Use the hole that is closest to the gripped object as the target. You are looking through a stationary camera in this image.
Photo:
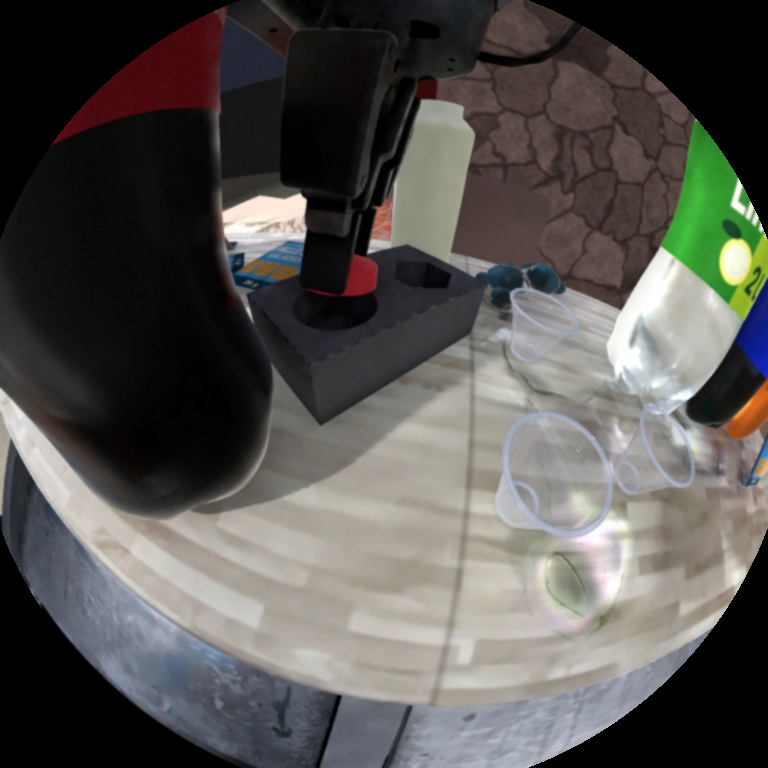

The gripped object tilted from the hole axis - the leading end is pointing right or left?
left
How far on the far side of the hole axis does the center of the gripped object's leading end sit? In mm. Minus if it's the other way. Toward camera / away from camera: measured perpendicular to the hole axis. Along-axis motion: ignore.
+15.0
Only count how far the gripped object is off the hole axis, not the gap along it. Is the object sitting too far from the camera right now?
Yes
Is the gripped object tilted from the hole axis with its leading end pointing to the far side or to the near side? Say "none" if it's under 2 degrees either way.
near side
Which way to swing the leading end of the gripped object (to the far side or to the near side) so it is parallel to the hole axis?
far side
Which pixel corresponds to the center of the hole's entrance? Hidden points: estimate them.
(335, 304)
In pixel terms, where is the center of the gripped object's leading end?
(339, 283)
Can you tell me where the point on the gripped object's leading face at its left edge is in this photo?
(303, 282)
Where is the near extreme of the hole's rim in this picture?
(335, 330)
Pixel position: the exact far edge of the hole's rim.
(334, 283)
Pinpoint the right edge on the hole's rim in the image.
(377, 302)
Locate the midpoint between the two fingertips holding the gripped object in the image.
(333, 275)
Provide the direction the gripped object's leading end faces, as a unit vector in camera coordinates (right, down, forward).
[-0.12, 0.77, 0.62]
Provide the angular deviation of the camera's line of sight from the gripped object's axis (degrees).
71.2 degrees
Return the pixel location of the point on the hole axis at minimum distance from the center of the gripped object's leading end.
(334, 297)
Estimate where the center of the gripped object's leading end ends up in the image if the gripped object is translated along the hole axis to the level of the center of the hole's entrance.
(339, 289)
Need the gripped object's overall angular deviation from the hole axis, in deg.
10.2 degrees
